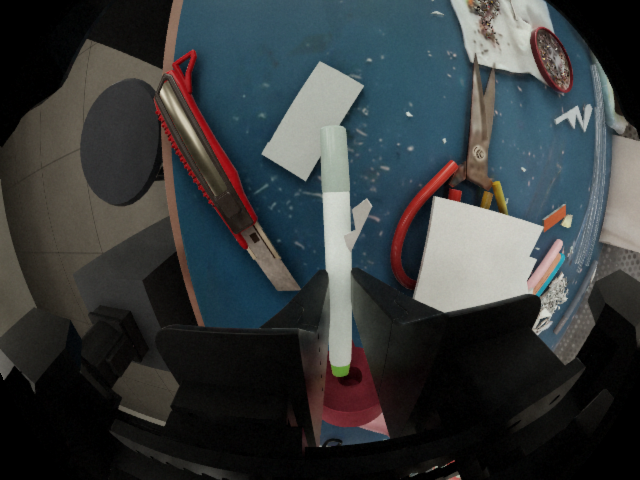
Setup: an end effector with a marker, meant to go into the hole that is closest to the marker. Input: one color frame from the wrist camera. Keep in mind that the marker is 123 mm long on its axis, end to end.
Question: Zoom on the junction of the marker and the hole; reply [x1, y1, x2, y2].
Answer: [290, 300, 400, 410]
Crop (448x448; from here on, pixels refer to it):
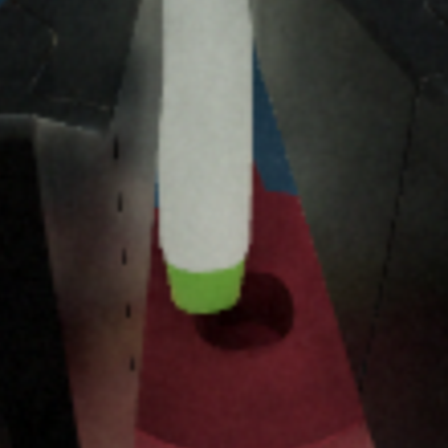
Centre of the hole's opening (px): (243,309)
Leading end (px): (205,294)
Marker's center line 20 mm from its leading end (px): (204,185)
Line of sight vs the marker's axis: 45.3°
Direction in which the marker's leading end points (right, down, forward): [0.05, 0.97, 0.22]
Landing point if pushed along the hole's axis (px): (205,311)
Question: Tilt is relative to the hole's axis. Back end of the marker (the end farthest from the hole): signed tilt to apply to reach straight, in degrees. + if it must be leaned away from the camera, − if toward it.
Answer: -7.8°
